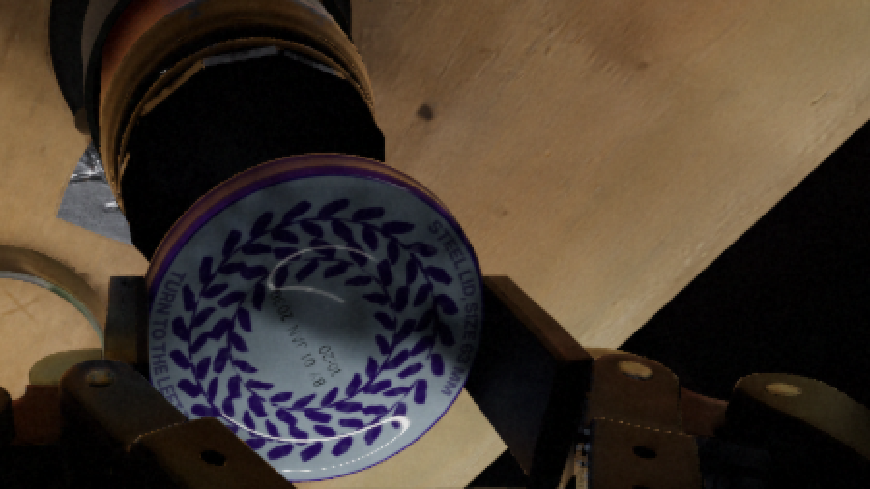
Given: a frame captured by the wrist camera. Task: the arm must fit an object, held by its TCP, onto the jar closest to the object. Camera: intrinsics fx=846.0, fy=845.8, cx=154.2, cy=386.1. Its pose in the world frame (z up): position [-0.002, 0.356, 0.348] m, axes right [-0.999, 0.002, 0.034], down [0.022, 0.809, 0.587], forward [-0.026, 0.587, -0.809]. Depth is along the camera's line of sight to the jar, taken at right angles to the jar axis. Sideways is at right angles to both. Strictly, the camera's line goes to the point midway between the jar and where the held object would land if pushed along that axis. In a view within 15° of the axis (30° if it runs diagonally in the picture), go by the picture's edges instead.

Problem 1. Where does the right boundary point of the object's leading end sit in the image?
(474, 264)

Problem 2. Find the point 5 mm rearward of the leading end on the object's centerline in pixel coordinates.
(311, 335)

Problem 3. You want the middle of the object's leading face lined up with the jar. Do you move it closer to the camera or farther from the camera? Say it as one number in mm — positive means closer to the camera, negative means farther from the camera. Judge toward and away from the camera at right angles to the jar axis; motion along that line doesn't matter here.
11.8

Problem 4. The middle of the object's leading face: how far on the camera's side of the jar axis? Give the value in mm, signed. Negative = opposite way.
-11.8

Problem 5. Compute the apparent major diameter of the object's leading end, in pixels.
350

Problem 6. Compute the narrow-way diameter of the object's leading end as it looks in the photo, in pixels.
304

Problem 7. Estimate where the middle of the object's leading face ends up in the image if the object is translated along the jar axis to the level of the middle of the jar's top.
(275, 234)

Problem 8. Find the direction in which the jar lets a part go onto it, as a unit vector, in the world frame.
[0.00, 0.00, -1.00]

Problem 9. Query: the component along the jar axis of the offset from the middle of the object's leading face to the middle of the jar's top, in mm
39.6

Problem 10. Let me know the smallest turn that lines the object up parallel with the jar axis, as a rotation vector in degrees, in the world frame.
[-7, 1, 0]

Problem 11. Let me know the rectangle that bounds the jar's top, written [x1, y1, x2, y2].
[123, 56, 385, 305]

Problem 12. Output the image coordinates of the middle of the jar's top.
(254, 192)

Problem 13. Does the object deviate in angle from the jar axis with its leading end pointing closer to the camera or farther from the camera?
Farther

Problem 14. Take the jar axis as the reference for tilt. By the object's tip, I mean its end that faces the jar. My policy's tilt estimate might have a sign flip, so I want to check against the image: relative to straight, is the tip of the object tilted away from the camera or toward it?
The tip is tilted away from the camera.

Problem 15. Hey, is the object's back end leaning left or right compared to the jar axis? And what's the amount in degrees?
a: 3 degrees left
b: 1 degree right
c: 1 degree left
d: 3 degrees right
d

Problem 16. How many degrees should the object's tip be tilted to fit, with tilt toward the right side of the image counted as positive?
3°

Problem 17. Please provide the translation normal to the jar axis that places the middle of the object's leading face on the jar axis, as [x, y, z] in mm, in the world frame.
[5.7, -10.5, 0.0]

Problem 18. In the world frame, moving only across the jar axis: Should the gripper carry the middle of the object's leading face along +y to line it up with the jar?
No

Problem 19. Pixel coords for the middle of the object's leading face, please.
(306, 324)

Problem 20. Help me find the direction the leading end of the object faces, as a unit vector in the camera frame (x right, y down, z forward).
[-0.04, -0.48, 0.88]

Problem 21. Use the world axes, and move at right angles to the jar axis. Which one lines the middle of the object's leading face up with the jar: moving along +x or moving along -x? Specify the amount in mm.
5.7 mm +x

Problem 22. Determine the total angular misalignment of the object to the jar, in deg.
7
